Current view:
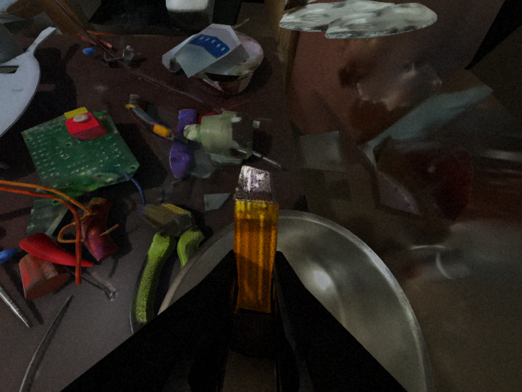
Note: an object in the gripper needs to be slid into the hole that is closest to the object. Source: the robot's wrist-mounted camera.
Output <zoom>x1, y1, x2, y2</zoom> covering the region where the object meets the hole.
<zoom>110, 120, 330, 340</zoom>
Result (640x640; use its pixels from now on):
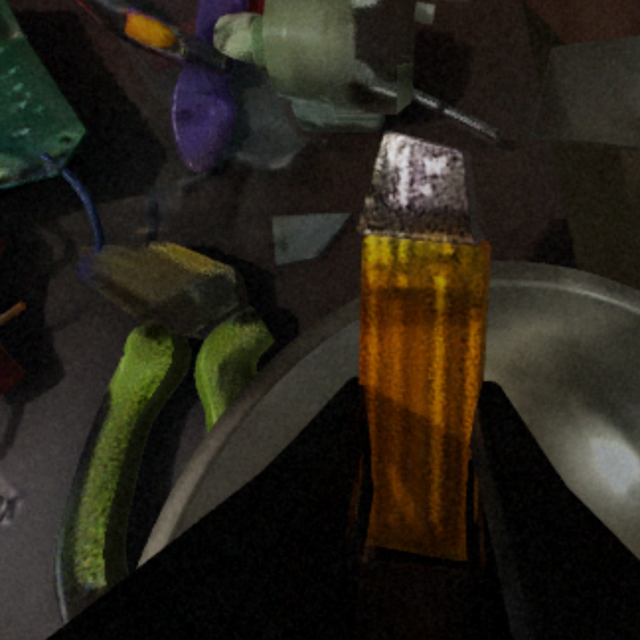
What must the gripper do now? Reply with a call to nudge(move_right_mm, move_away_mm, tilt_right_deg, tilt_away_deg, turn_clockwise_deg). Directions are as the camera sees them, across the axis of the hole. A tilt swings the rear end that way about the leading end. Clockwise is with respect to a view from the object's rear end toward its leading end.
nudge(4.0, 4.6, 0, 3, -8)
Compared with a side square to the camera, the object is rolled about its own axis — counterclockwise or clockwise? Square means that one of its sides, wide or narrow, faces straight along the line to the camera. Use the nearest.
clockwise
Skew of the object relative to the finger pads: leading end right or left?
left
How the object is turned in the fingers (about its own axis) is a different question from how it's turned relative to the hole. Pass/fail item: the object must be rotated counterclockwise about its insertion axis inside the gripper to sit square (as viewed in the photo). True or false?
True
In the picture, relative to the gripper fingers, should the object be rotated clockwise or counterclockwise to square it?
It should be rotated counterclockwise.
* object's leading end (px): [414, 534]
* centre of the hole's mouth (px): [433, 541]
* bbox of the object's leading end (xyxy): [354, 505, 470, 568]
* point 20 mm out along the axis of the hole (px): [439, 453]
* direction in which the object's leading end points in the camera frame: [-0.08, 0.99, 0.11]
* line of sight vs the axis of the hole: 52°
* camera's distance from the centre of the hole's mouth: 12.4 cm
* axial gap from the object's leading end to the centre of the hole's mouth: 5 mm
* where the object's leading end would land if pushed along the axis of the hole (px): [413, 556]
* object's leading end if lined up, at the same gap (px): [434, 521]
